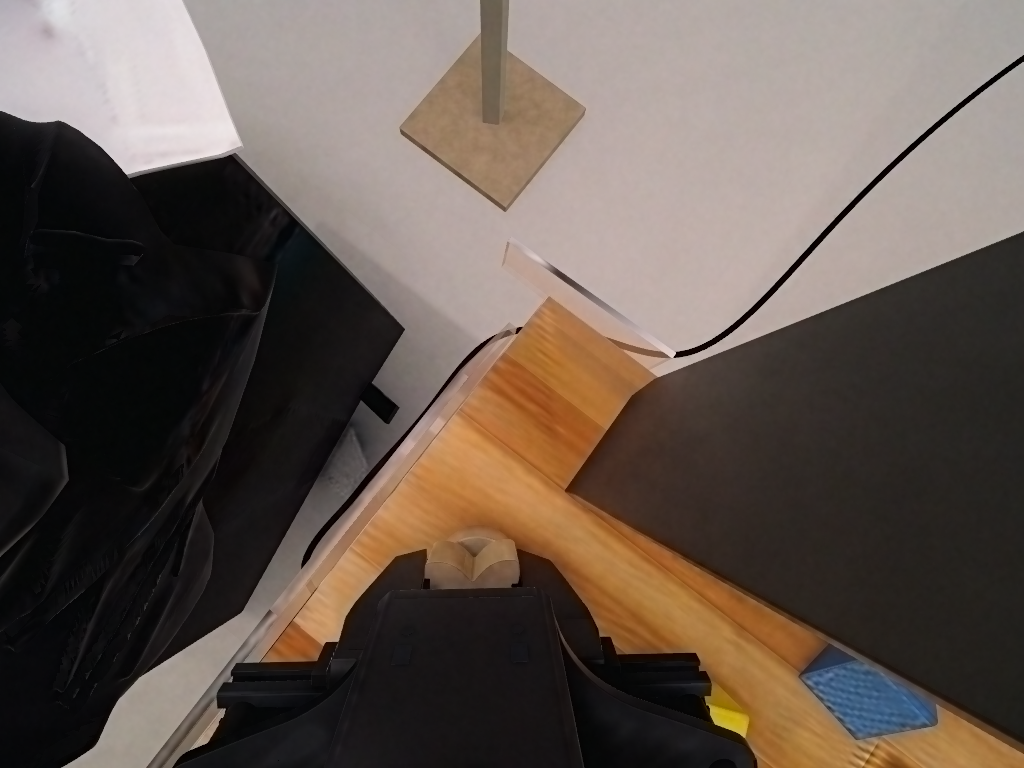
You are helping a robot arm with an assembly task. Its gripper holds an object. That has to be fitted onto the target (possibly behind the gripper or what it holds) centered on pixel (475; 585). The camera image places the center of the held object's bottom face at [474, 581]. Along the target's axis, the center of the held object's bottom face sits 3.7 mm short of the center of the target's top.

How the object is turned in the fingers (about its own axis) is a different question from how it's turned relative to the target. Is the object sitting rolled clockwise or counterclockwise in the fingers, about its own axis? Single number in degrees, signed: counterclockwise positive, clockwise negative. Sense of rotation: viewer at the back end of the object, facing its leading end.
1

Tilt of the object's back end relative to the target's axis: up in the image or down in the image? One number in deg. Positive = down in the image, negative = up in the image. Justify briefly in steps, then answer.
Leading end at [474, 581]
10 mm back along its center line: [474, 591]
If it were straight, that would be at [474, 589]
The difference has a component of 2.4 px down in the image
At about 3.71 px/mm, that's 2.4 / 3.71 = 0.6 mm
Its back end leans asin(0.6 / 10) = 3° that way, so its leading end points up in the image
Final answer: 3

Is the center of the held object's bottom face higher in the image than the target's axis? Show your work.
Leading end at [474, 581], target at [475, 585]
Gap along the axis ≈ 3.7 mm
Pushed straight on, it lands at [475, 578]
Its miss has a component of 6.4 px up in the image
Scale that way ≈ 3.42 px/mm
Offset = 6.4 / 3.42 = 1.9 mm
Final answer: Yes

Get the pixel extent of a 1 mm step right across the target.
3.3
